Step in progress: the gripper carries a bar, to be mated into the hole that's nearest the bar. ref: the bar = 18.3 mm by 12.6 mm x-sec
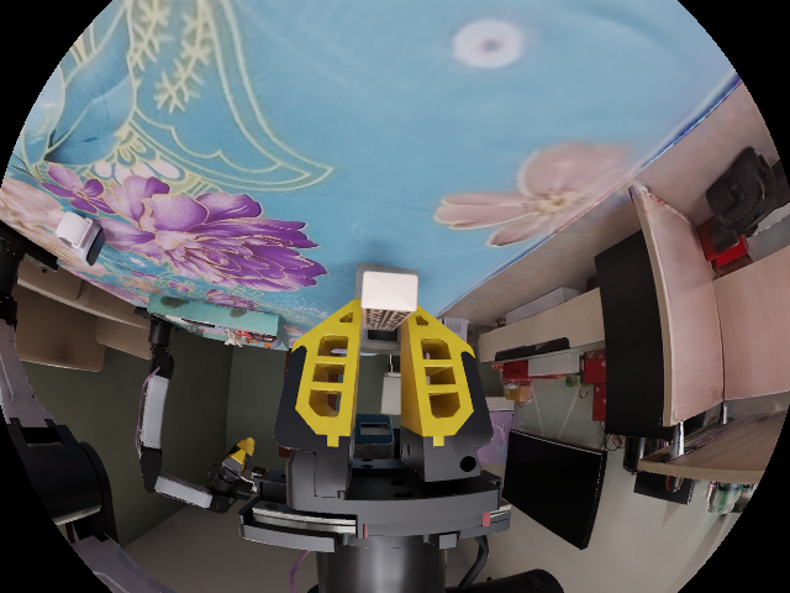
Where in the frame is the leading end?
(379, 319)

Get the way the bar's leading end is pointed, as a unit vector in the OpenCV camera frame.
[-0.10, 0.20, 0.98]

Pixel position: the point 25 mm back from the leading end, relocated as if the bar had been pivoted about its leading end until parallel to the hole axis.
(381, 309)

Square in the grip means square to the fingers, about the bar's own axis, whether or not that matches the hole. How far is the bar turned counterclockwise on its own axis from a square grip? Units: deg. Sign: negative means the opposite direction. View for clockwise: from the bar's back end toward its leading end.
-2

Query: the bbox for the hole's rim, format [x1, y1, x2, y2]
[367, 313, 403, 342]

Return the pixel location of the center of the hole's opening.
(385, 327)

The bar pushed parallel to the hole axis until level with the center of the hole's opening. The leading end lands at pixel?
(378, 321)

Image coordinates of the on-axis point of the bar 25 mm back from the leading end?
(381, 314)

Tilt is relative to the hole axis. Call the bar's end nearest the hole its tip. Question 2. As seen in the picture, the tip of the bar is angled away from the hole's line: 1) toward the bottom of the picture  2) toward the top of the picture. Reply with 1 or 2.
2

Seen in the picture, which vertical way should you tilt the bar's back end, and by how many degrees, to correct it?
Up, 5°

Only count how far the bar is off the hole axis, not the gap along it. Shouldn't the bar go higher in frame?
No
